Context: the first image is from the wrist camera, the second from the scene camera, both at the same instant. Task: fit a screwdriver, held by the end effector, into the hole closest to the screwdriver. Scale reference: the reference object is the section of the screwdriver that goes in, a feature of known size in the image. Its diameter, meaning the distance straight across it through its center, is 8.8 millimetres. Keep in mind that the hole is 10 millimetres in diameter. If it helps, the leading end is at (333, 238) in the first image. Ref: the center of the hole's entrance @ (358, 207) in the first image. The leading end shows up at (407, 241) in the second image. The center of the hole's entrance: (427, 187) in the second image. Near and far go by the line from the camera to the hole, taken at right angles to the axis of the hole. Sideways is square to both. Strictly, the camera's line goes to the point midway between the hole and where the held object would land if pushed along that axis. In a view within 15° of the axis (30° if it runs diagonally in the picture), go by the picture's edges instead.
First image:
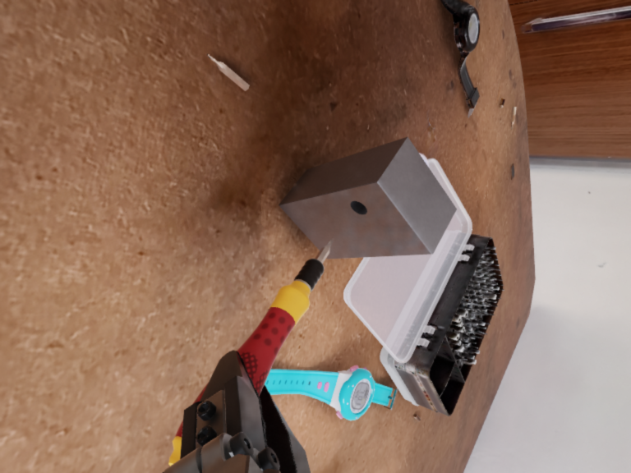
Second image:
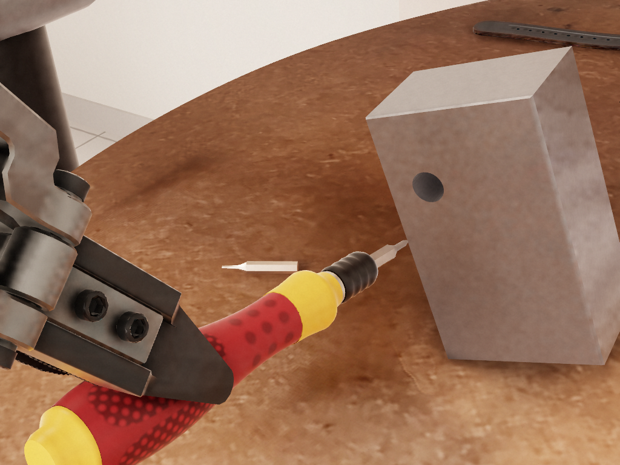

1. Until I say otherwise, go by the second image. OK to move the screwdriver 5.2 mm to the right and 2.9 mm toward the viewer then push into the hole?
Not yet. That move goes the wrong way. Tilt the screwdriver's back end 13° to the right and 3° away from the viewer, pivoting on its leading end. Shift the screwdriver 5.2 mm to the left and 2.9 mm toward the viewer. Then guide it straight in.
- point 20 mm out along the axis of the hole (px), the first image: (340, 235)
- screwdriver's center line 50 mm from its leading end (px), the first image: (287, 309)
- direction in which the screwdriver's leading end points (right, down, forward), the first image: [0.44, -0.63, 0.64]
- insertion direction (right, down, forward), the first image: [0.52, -0.73, 0.46]
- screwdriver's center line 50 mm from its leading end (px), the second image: (293, 310)
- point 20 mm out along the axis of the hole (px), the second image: (398, 222)
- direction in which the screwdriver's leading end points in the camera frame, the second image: [0.62, -0.33, 0.71]
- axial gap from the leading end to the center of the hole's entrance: 20.7 mm
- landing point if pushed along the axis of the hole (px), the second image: (436, 204)
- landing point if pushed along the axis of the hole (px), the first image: (352, 210)
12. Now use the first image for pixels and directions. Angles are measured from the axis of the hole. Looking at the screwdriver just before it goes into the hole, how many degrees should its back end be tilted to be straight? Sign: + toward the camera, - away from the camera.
-13°
